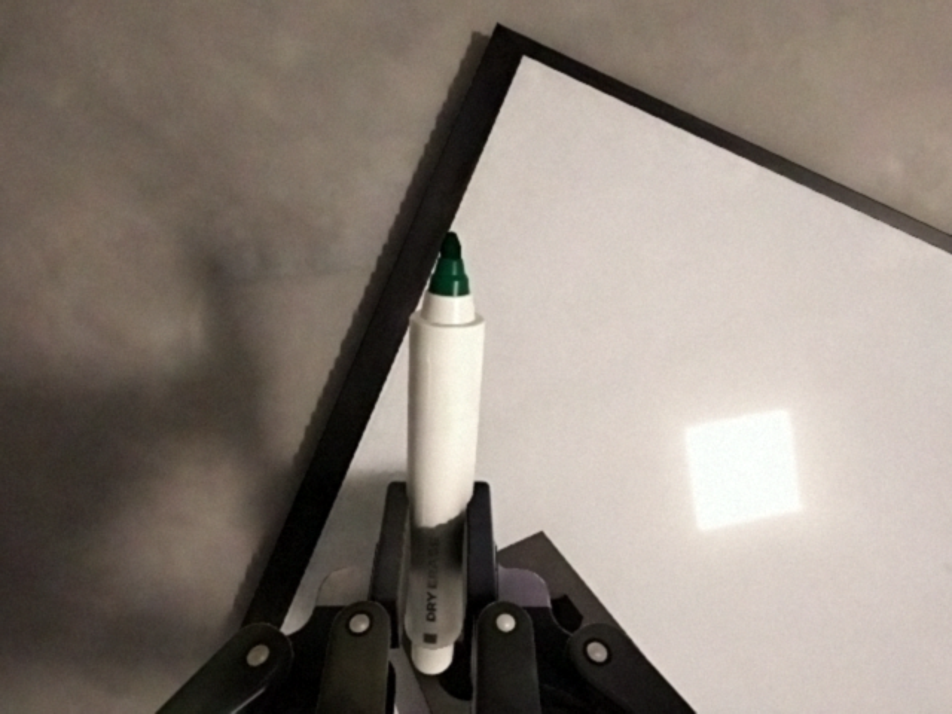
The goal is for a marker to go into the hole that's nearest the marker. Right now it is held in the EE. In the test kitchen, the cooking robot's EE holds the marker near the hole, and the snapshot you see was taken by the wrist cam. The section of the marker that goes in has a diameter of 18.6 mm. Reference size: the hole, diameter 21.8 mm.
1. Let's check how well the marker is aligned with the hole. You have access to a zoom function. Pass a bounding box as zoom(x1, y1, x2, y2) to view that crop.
zoom(300, 444, 570, 714)
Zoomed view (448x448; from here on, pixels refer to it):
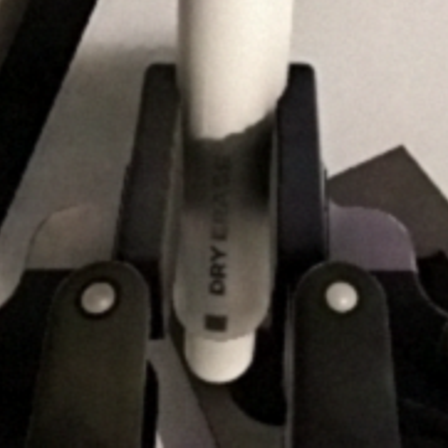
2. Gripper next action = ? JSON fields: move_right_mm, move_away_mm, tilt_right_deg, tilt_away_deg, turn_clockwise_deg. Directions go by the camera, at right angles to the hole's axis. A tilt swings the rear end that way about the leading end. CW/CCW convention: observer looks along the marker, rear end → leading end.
{"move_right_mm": 11.7, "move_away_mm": 0.3, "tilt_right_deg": 0, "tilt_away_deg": -10, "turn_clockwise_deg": 0}
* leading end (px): [219, 353]
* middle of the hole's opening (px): [278, 365]
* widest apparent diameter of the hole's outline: 115 px
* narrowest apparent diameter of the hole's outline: 110 px
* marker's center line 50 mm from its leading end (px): [228, 145]
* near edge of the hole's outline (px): [276, 426]
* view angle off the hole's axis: 28°
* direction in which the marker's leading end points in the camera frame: [-0.06, 0.94, 0.35]
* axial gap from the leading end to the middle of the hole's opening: 3.7 mm
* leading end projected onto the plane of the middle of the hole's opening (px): [219, 363]
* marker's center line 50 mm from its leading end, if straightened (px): [224, 186]
